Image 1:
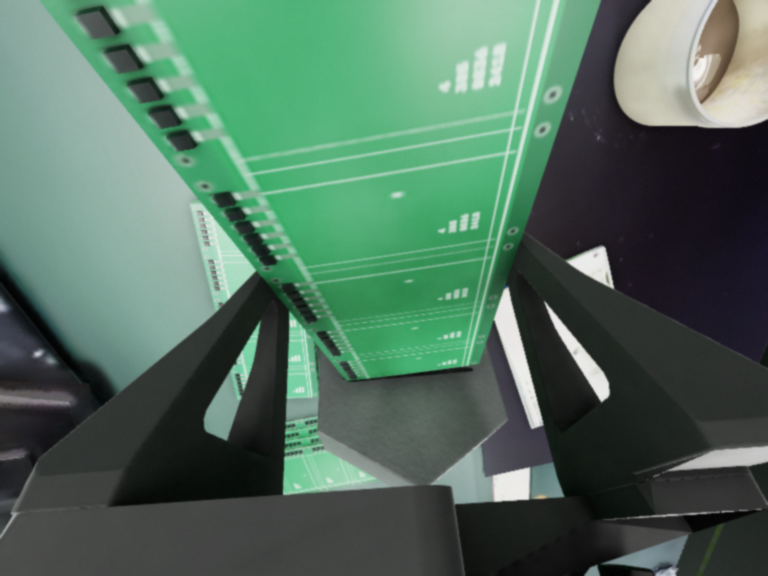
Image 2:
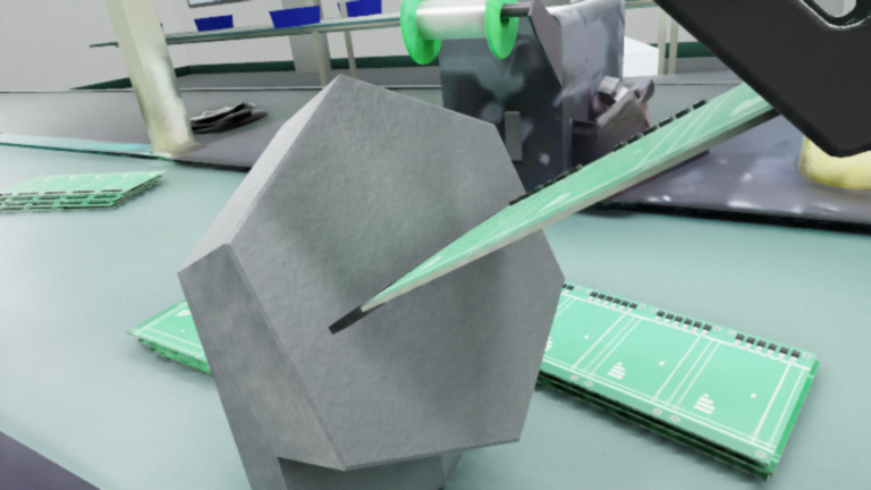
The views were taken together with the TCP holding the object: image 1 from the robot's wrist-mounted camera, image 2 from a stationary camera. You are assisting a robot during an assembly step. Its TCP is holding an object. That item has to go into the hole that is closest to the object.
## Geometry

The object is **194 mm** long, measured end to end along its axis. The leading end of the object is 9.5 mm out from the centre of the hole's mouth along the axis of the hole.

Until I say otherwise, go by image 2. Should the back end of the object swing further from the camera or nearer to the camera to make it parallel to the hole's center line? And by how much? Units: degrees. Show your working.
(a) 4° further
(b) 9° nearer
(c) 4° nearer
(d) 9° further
If it were straight, the object would be seen about 42° from end-on
It's seen about 51° from end-on
Its back end leans 51 - 42 = 9° further from the camera, so its leading end points nearer to the camera
Answer: b
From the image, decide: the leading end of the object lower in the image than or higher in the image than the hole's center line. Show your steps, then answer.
Leading end at (447, 249), hole at (434, 265)
Gap along the axis ≈ 9.5 mm
Pushed straight in, it lands at (428, 255)
Its miss has a component of 11.3 px toward the top of the picture
Scale that way ≈ 3.24 px/mm
Offset = 11.3 / 3.24 = 3.5 mm
Answer: higher
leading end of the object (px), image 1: (411, 371)
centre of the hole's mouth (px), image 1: (408, 372)
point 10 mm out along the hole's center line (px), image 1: (409, 365)
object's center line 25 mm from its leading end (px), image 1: (408, 357)
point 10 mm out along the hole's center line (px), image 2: (455, 259)
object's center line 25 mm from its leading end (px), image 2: (513, 215)
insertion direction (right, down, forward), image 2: [-0.62, 0.20, 0.76]
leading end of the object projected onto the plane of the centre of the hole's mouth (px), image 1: (410, 378)
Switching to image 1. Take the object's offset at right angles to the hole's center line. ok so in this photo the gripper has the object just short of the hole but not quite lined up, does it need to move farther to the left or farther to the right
farther to the left
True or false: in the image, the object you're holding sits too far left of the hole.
False
